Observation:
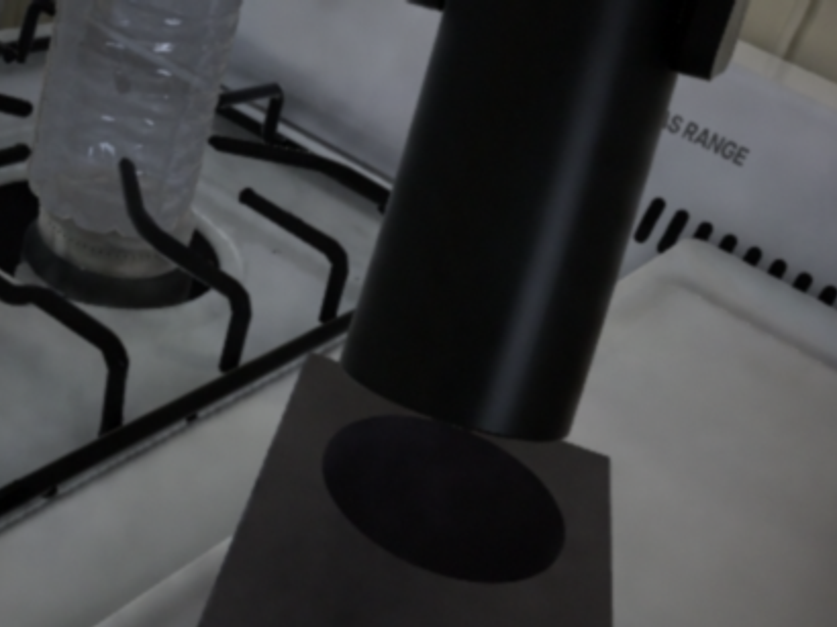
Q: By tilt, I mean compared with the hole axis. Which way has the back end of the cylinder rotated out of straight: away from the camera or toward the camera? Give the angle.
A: Away from the camera, 17°

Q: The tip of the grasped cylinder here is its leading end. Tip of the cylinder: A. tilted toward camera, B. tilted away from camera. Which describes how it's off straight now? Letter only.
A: A

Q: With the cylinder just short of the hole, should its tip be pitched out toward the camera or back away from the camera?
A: Back away from the camera

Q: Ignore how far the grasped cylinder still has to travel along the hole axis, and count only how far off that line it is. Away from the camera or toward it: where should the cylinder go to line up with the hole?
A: Toward it

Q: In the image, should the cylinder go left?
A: No

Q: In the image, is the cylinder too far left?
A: Yes

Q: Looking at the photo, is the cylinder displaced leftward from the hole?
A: Yes

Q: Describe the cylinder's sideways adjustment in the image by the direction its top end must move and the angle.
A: Right, 5°

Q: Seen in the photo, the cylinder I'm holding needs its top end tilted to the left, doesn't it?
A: No
